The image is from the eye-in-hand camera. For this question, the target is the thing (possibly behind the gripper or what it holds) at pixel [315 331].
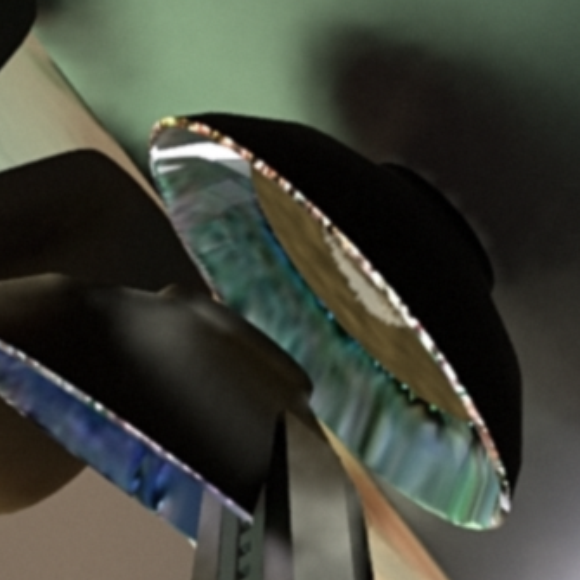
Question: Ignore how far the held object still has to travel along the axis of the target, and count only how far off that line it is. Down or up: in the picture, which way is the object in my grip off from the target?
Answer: up
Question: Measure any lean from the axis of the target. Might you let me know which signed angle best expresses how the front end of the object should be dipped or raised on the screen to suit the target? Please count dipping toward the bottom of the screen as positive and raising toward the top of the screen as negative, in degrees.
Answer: +13.7°
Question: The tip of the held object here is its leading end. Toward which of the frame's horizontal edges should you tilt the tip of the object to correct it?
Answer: Toward the bottom edge
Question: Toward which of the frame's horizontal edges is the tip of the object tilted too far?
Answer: Toward the top edge
